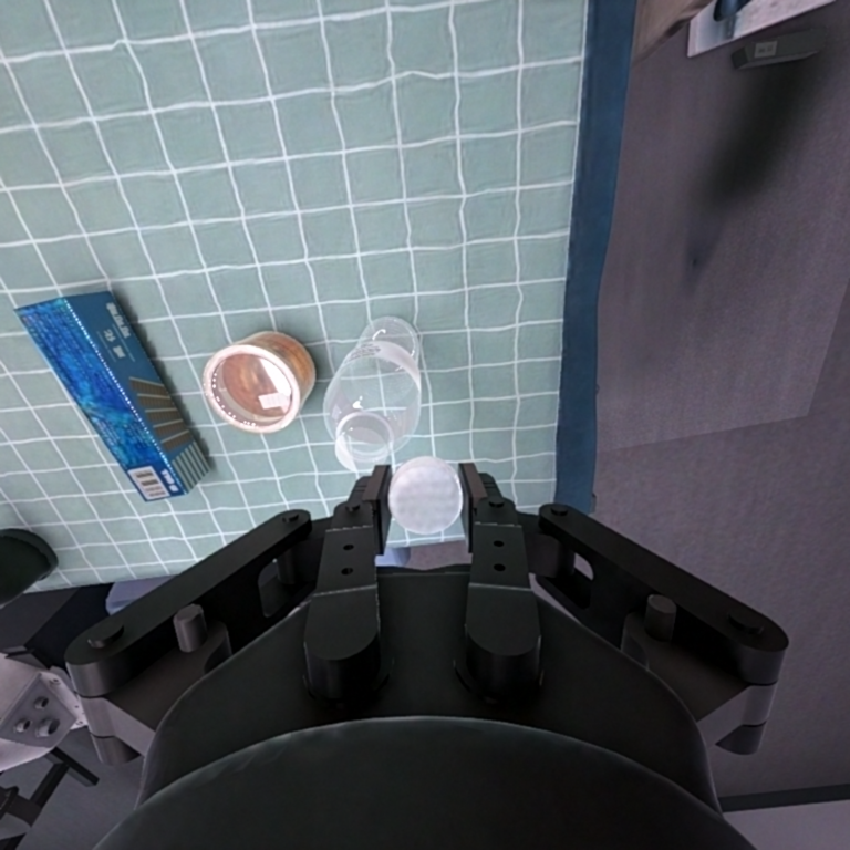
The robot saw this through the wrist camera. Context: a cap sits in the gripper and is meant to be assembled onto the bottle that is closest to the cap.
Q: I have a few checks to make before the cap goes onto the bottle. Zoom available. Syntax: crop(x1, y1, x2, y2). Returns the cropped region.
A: crop(290, 250, 610, 570)
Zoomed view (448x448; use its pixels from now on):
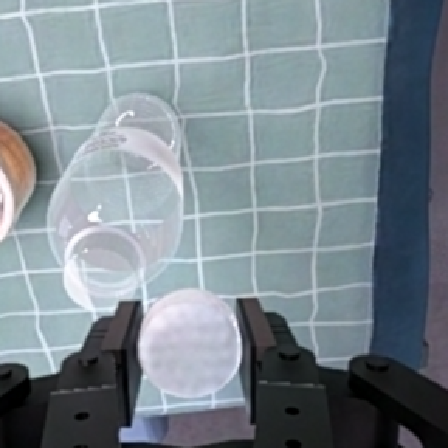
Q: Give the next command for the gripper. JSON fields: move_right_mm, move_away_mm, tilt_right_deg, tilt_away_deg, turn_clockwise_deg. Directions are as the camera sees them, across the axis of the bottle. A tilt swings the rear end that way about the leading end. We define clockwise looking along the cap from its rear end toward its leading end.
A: {"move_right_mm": -31.3, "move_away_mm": 0.4, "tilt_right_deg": 2, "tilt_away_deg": 13, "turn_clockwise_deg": 0}
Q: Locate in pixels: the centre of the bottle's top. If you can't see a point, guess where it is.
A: [100, 281]
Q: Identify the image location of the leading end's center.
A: [189, 333]
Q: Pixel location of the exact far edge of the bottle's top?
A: [97, 312]
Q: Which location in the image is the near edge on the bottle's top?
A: [102, 248]
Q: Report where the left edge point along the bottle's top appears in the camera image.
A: [62, 277]
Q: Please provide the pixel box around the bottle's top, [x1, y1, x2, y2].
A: [63, 248, 137, 312]
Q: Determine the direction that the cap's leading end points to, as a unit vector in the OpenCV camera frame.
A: [-0.01, -0.23, 0.97]
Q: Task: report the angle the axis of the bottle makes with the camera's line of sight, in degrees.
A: 32°
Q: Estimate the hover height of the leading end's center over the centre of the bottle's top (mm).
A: 25.8 mm
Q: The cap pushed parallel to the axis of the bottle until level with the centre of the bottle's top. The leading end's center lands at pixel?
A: [187, 289]
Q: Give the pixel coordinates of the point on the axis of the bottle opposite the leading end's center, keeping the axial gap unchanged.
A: [88, 324]
